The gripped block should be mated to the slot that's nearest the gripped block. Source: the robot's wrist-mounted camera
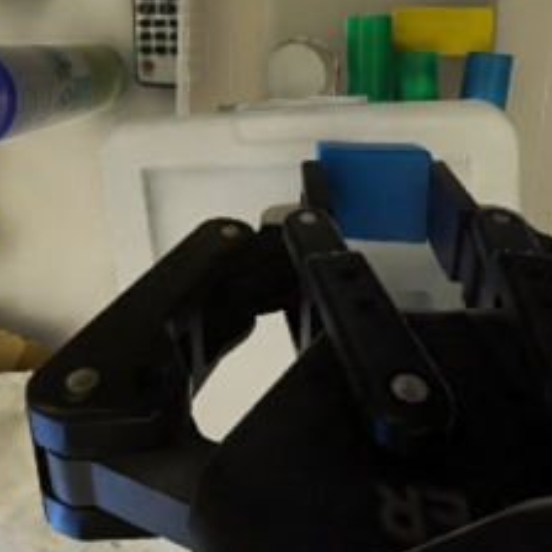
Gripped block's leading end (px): (366, 233)
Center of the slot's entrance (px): (384, 303)
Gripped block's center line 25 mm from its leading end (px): (370, 159)
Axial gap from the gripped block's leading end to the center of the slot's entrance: 21.9 mm
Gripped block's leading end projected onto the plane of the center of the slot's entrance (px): (364, 294)
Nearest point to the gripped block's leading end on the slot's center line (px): (387, 240)

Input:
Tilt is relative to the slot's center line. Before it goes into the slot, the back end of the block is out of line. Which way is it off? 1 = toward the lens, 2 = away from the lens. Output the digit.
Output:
2

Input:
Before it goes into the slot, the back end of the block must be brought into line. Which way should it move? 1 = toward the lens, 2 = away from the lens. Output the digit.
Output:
1

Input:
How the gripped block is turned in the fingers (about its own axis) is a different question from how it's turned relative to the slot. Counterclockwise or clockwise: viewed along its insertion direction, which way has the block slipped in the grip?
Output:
It has slipped clockwise in the grip.

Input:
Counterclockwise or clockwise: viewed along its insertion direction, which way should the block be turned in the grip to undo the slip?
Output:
It should be turned counterclockwise in the grip.

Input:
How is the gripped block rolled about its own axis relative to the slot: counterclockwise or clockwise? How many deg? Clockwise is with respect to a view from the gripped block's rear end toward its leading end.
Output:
Clockwise, 8°

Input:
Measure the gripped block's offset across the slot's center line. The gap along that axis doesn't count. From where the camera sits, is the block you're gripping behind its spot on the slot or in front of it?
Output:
Behind
